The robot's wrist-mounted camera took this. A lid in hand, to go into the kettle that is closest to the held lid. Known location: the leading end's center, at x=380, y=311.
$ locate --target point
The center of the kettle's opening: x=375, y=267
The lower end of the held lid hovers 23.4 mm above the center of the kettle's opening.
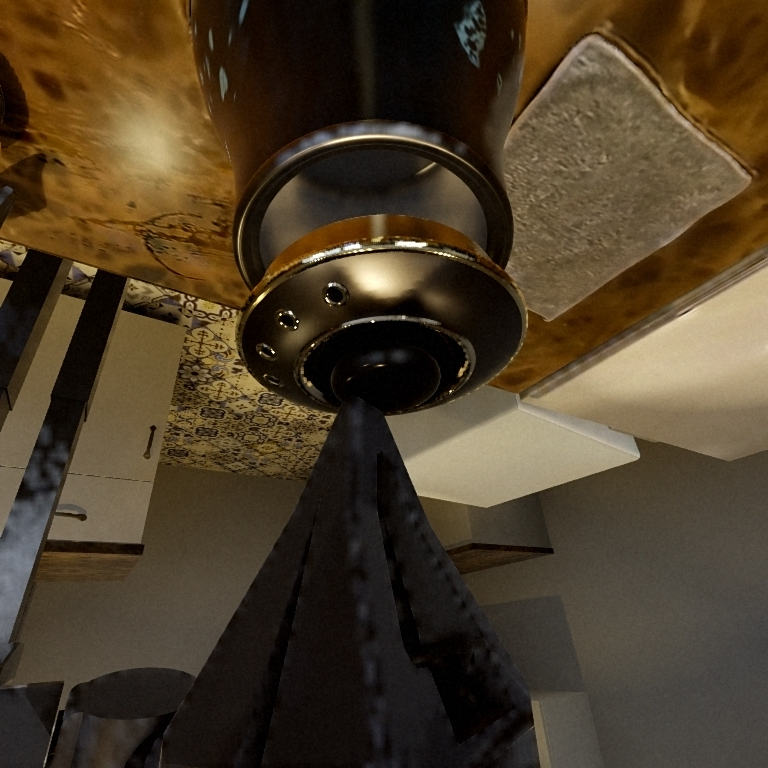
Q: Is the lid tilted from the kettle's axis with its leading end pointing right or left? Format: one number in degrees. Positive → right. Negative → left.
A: -1
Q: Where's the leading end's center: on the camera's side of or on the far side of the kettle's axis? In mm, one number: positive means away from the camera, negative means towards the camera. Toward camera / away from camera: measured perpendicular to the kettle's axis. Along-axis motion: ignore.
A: -5
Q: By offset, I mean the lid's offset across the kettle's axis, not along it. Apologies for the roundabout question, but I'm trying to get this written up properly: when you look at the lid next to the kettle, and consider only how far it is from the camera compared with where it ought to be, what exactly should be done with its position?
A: Move it farther from the camera
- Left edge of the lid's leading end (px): x=262, y=320
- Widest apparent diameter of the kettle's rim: 258 px
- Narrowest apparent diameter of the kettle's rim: 195 px
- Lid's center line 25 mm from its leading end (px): x=386, y=383
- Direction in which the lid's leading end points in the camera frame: [-0.07, -0.86, 0.50]
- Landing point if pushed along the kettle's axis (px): x=376, y=255
